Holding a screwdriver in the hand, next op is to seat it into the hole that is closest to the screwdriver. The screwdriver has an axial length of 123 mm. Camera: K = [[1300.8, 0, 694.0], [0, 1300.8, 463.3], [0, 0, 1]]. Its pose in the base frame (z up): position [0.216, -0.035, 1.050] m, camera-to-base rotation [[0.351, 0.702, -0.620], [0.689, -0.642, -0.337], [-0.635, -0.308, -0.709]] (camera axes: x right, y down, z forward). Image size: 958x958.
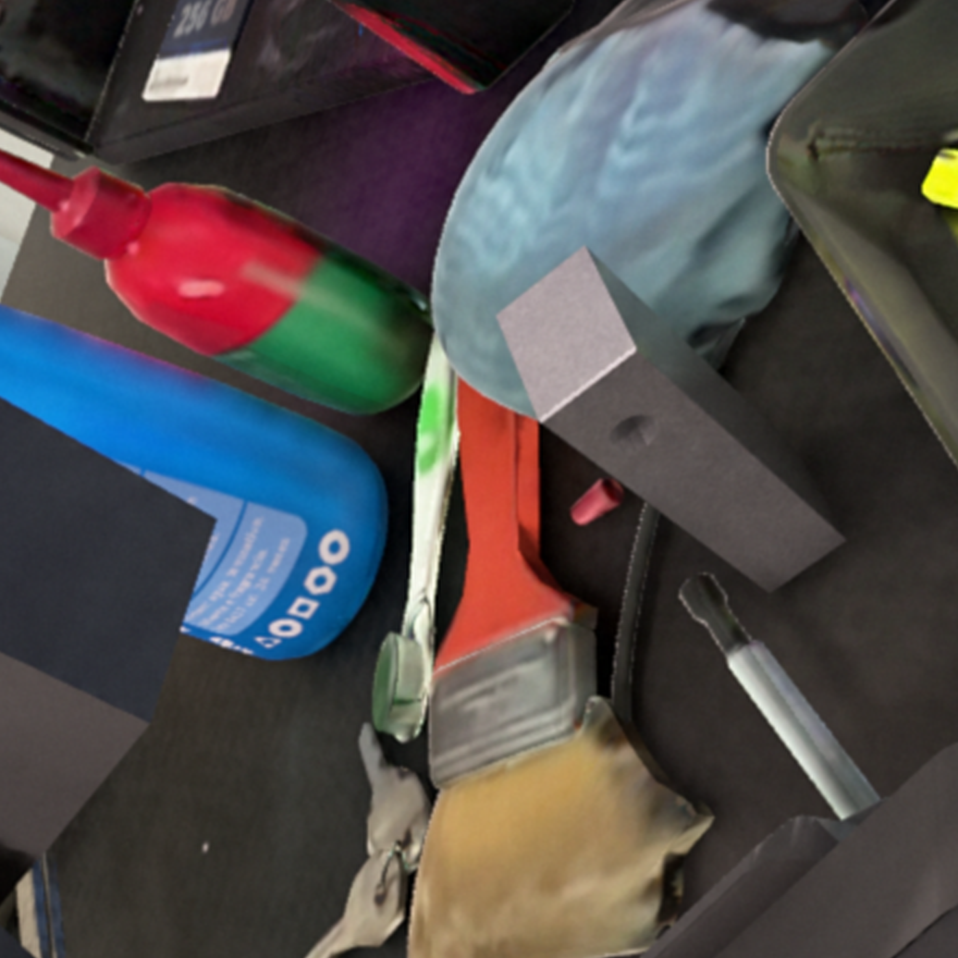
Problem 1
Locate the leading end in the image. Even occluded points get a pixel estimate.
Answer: (693, 583)

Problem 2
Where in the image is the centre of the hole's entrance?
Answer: (633, 434)

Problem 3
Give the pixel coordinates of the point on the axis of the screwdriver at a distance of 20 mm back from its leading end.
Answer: (767, 681)

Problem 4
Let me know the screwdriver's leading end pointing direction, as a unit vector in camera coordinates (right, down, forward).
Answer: [-0.55, -0.69, 0.48]

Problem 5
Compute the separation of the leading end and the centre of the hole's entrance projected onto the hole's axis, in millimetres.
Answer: 25.0

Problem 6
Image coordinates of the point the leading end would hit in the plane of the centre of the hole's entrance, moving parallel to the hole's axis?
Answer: (641, 470)

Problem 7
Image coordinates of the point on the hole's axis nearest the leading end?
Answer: (687, 548)

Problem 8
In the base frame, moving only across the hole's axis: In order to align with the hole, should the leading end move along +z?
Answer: yes

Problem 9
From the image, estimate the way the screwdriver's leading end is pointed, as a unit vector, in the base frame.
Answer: [-0.97, -0.10, 0.22]

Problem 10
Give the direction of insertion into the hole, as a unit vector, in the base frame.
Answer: [-1.00, 0.00, 0.00]

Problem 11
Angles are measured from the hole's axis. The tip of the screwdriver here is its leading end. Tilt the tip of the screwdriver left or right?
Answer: Right

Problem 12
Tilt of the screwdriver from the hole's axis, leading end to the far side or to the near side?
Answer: near side

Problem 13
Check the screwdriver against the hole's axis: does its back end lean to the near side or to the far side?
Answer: far side

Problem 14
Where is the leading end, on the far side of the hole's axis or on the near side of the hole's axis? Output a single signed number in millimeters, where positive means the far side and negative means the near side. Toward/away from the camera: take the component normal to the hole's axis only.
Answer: 9.3

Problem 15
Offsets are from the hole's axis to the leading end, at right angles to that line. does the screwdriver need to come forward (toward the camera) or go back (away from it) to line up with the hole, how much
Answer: forward, 9.3 mm

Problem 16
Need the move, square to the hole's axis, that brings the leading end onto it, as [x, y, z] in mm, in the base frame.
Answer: [0.0, 5.5, 7.6]
